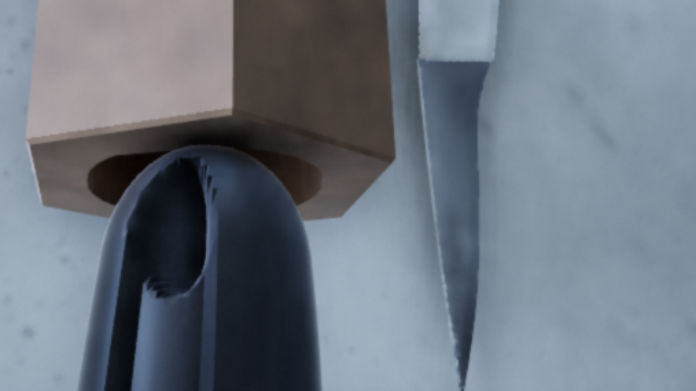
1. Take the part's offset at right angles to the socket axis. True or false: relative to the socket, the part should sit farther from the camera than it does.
True

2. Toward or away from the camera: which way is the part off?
Toward the camera

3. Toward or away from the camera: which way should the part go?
Away from the camera

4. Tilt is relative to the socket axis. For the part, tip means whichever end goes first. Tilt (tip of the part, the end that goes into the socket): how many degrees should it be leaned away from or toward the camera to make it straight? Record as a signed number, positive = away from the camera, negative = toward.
2°

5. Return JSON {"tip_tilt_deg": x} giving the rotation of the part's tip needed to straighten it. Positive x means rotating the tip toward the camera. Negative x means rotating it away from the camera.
{"tip_tilt_deg": -2}
